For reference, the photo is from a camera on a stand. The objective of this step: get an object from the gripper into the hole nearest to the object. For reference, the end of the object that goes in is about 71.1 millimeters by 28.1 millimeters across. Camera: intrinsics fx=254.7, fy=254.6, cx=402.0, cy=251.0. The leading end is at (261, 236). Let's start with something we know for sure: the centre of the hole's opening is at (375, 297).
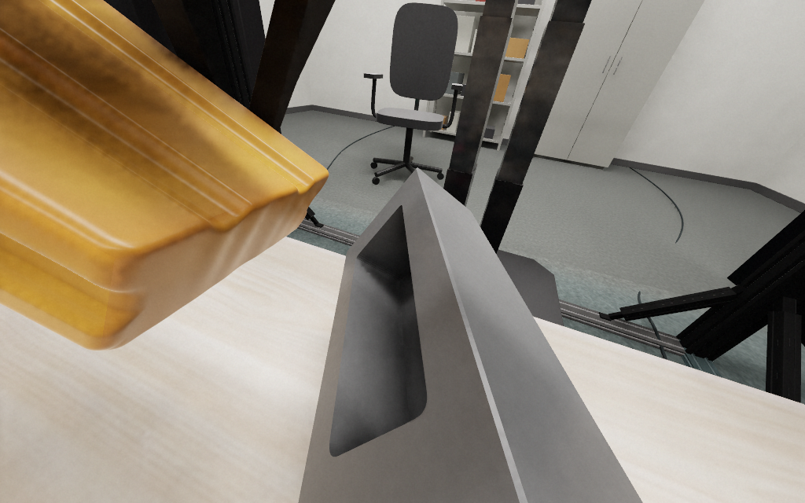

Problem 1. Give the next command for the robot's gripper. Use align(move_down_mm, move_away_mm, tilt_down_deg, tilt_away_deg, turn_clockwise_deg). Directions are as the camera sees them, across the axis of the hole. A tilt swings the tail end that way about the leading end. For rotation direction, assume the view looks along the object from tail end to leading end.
align(1.0, -4.1, 8, -14, 1)
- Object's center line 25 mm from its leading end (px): (175, 178)
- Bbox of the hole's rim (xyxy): [325, 203, 429, 468]
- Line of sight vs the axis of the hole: 66 degrees
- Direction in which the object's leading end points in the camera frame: [0.80, 0.58, 0.16]
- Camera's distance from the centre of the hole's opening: 8.2 cm
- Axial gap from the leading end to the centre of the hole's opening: 36.3 mm
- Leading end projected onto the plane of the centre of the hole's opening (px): (372, 291)
